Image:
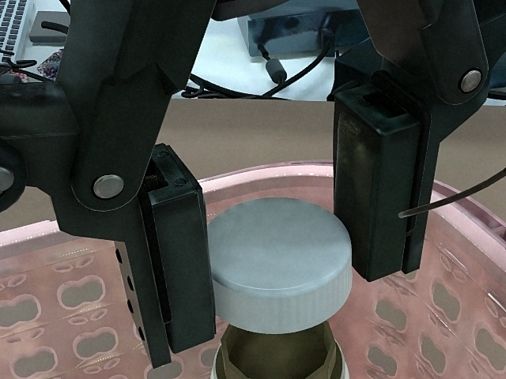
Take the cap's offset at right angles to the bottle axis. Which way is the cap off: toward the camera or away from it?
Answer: Toward the camera, 5 mm.
